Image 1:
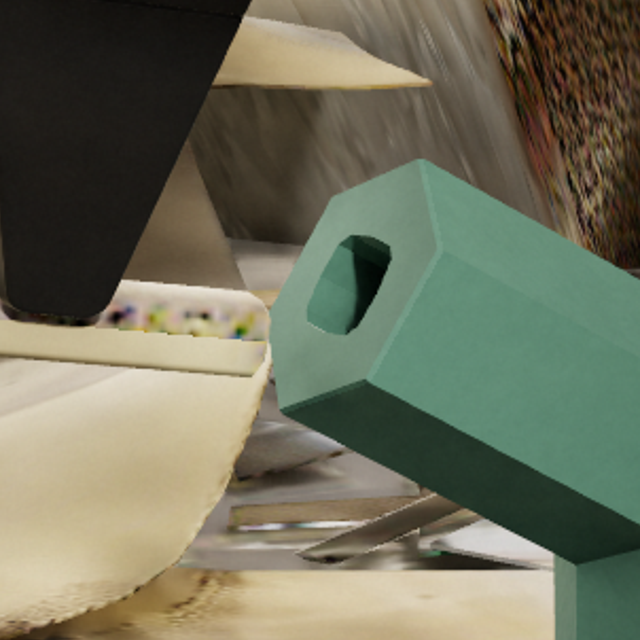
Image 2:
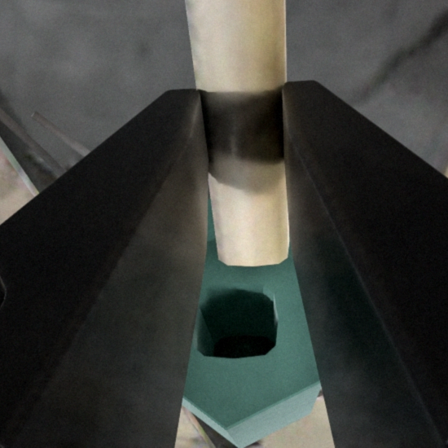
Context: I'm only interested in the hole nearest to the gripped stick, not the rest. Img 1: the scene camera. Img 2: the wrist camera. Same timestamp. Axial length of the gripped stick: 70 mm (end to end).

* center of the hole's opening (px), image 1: (348, 284)
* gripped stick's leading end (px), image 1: (252, 334)
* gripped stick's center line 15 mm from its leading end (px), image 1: (124, 323)
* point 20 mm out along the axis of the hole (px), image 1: (197, 203)
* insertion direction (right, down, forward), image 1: [0.84, 0.43, 0.33]
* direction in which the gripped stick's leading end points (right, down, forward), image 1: [0.94, 0.09, 0.32]
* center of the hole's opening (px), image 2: (234, 319)
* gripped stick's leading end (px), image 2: (253, 248)
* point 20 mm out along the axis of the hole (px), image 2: (225, 281)
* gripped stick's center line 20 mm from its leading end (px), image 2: (245, 148)
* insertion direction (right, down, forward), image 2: [0.10, 0.46, 0.88]
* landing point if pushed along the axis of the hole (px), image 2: (254, 260)
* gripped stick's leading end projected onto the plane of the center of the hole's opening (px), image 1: (295, 357)
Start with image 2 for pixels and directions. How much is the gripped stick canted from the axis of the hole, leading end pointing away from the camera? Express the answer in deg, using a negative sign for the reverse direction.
-20.3
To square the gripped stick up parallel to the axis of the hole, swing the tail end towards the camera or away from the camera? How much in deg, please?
20.3° towards
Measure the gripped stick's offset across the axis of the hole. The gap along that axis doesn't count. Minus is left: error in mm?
4 mm
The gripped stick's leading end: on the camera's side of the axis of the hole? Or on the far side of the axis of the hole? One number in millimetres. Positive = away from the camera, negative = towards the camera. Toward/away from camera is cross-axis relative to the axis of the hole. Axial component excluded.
9
